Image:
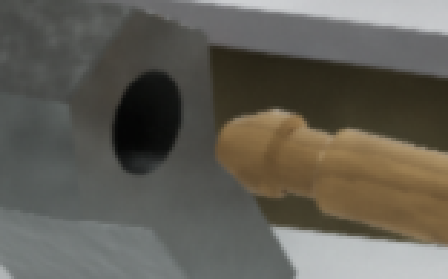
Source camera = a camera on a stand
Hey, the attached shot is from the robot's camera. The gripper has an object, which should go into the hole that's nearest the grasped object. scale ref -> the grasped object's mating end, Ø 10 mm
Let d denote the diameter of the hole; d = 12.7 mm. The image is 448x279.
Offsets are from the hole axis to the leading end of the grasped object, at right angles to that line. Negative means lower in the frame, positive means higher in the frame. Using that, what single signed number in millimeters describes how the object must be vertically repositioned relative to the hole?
+1 mm
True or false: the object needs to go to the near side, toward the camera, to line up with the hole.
True
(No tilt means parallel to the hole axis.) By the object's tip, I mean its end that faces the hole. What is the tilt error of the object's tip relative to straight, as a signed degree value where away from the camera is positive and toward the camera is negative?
-3°
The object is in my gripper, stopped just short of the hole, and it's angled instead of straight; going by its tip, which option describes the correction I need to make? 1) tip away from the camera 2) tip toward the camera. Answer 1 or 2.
1
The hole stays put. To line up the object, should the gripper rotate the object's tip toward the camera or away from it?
Rotate the tip 3° away from the camera.
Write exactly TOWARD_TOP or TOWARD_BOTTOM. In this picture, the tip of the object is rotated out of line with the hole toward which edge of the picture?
TOWARD_TOP
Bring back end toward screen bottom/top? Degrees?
Toward screen top, 5°
